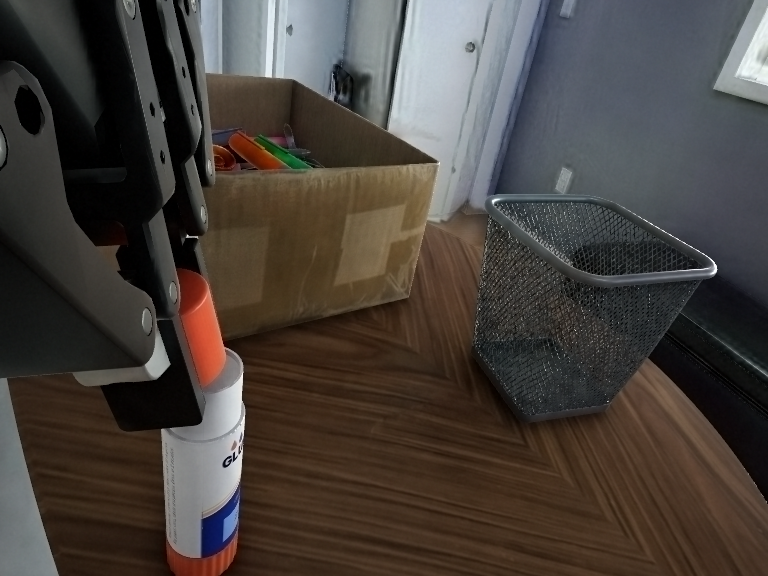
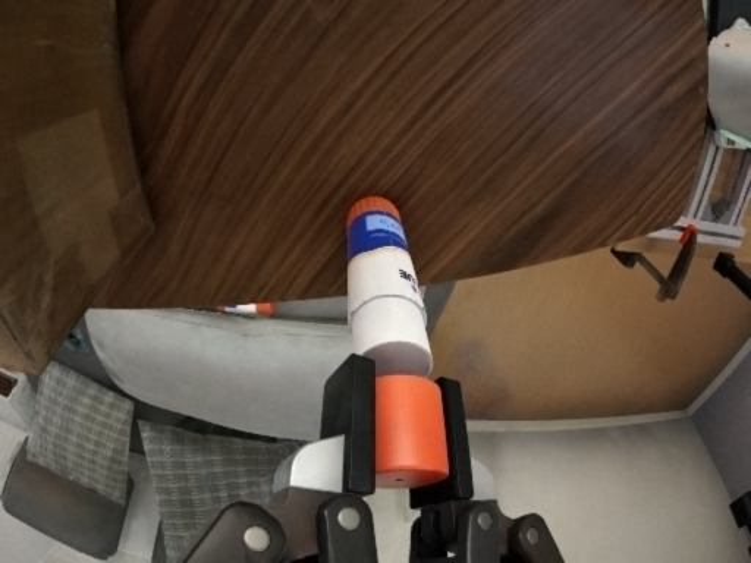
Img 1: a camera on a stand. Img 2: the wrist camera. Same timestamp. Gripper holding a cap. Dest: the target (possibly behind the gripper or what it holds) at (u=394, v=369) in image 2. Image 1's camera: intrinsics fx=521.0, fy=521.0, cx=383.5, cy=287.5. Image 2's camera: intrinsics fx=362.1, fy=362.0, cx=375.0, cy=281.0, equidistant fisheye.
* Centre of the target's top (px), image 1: (204, 367)
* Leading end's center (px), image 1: (179, 364)
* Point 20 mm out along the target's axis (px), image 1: (205, 315)
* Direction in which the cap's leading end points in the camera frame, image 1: [0.00, 0.81, 0.59]
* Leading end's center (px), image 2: (395, 395)
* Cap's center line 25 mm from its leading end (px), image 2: (399, 477)
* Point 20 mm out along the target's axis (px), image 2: (401, 427)
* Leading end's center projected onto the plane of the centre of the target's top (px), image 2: (394, 385)
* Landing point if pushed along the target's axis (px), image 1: (179, 375)
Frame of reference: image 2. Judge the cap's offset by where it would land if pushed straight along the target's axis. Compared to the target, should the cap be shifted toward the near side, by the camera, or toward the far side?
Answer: Toward the near side, 8 mm.
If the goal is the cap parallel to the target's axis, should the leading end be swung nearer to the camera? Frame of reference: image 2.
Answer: No
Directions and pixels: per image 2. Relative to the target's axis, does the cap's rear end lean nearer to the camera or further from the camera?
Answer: Further
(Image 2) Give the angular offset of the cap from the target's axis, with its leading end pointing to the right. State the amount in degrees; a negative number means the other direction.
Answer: 4
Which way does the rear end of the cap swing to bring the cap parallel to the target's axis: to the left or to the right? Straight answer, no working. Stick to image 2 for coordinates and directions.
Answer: Right
